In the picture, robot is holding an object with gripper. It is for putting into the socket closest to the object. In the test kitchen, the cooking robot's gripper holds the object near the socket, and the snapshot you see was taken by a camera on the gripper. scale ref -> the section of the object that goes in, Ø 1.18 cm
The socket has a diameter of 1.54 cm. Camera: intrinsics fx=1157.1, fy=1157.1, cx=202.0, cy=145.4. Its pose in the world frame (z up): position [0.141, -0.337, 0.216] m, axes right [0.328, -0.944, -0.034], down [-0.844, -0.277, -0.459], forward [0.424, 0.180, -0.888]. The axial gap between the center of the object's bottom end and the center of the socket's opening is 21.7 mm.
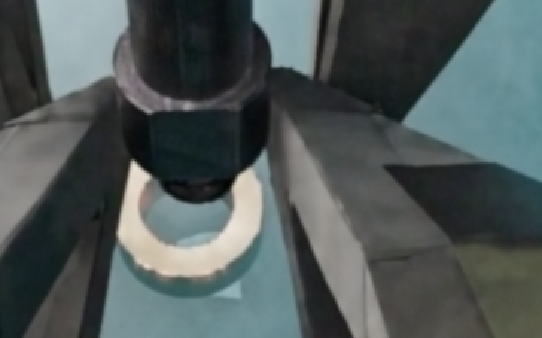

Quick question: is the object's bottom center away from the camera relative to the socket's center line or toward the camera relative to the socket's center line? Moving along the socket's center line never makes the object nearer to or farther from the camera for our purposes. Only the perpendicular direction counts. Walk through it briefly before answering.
Bottom at (196, 174), socket at (186, 204)
Gap along the axis ≈ 21.7 mm
Pushed straight in, it lands at (201, 234)
Its miss has a component of 31.2 px toward the camera
Scale that way ≈ 5.68 px/mm
Offset = 31.2 / 5.68 = 5.5 mm
So: Toward
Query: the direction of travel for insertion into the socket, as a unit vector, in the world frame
[0.00, 0.00, -1.00]
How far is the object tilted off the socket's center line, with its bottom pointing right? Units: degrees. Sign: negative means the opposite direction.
-1
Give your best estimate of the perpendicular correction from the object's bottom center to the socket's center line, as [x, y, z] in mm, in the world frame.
[4.2, 4.1, 0.0]
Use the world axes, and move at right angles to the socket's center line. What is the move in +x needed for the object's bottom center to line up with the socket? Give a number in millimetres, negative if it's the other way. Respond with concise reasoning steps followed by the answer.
Move right ≈ -1.9 mm, along [0.42, -0.91, 0.00]
Move away from the camera ≈ 5.5 mm, along [0.91, 0.42, 0.00]
x: -1.9 × 0.42 + 5.5 × 0.91 = 4.2 mm
So: +4.2
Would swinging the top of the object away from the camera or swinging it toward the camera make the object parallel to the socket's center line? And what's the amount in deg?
Toward, 8°
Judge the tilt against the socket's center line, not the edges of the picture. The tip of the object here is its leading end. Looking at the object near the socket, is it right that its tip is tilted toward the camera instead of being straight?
Yes
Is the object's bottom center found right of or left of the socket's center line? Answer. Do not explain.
Right
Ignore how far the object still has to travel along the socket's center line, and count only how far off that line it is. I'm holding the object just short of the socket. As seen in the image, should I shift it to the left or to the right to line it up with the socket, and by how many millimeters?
To the left, 1.9 mm
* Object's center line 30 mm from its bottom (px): (189, 37)
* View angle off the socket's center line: 25°
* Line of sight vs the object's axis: 34°
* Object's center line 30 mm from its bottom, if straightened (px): (186, 66)
